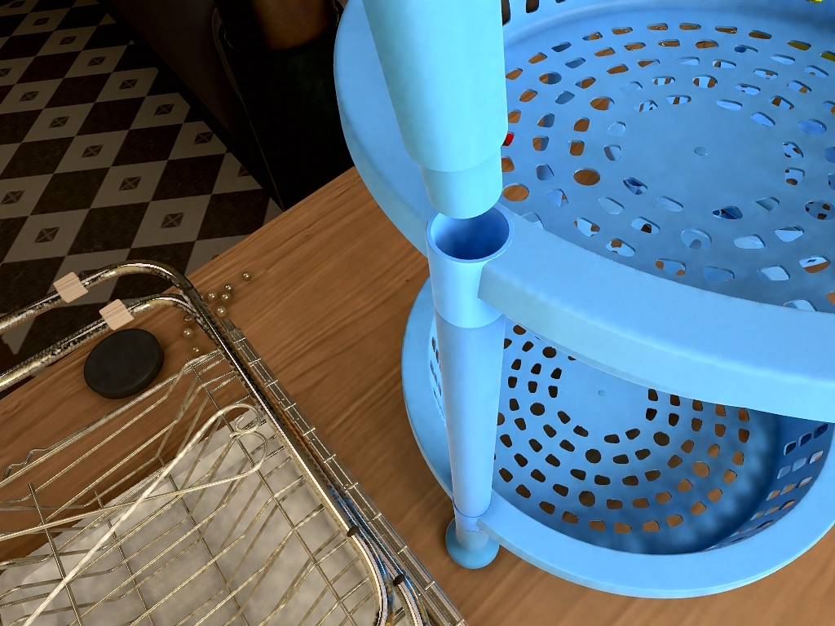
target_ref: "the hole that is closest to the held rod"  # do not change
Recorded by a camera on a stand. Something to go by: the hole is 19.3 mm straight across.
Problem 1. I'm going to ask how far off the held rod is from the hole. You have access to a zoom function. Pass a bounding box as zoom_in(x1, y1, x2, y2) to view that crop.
zoom_in(290, 0, 690, 400)
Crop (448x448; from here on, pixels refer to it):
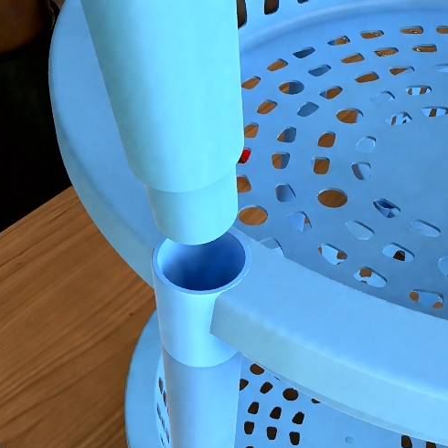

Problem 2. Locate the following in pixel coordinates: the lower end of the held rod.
x=195, y=212

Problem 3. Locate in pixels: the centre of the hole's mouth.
x=201, y=257

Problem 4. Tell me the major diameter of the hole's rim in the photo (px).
86 px

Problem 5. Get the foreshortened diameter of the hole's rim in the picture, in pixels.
63 px

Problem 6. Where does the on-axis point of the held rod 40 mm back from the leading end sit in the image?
x=166, y=41

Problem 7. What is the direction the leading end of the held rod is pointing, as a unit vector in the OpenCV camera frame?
[0.18, 0.45, 0.87]

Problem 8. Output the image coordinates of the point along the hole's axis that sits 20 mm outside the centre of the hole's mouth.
x=200, y=189

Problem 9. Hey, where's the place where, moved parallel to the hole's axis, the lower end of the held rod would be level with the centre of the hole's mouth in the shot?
x=196, y=265

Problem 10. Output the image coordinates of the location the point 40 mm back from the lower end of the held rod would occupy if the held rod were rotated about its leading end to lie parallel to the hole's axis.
x=192, y=18

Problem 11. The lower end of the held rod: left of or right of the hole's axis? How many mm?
left, 1 mm

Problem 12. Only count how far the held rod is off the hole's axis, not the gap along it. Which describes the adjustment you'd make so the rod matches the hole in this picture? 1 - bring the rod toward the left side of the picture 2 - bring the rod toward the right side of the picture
2

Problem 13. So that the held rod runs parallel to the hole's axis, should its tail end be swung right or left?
right

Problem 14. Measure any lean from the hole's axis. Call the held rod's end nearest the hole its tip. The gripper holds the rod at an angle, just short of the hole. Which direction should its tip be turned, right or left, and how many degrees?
Left, 6 degrees

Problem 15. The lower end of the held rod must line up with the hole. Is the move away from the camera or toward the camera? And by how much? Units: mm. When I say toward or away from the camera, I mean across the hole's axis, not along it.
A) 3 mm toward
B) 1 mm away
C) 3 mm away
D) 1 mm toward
C

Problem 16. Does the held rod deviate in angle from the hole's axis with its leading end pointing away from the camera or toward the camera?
away
